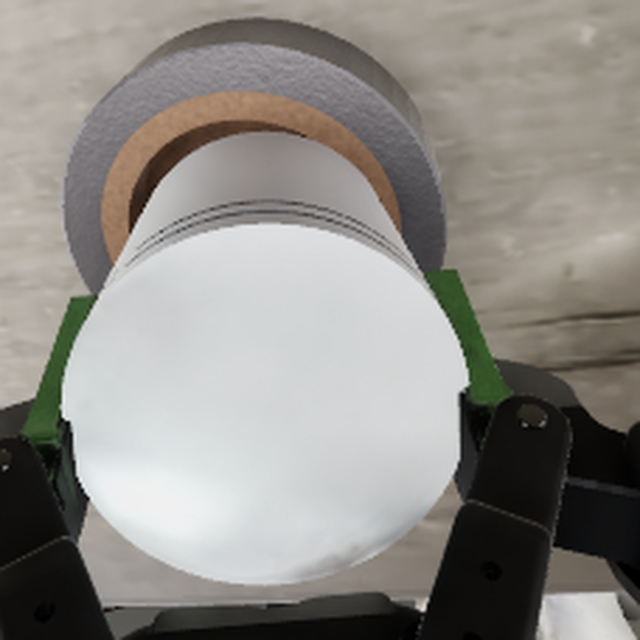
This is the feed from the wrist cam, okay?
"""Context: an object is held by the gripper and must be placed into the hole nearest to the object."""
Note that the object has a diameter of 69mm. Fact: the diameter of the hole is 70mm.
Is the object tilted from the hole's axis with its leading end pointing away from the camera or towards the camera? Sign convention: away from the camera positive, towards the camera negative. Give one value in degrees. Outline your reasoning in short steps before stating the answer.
If it were straight, the object would be seen about 33° from end-on
It's seen about 22° from end-on
Its back end leans 33 - 22 = 11° towards the camera, so its leading end points away from the camera
Answer: +11

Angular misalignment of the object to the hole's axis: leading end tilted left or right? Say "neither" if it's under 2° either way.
Left
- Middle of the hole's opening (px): [248, 235]
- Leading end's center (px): [264, 256]
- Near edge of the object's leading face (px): [296, 135]
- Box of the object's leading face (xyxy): [136, 131, 390, 370]
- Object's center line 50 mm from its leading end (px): [266, 347]
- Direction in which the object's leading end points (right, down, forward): [-0.03, -0.25, 0.97]
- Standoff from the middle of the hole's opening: 9.9 mm
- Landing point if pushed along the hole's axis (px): [269, 237]
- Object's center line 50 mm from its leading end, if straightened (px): [233, 384]
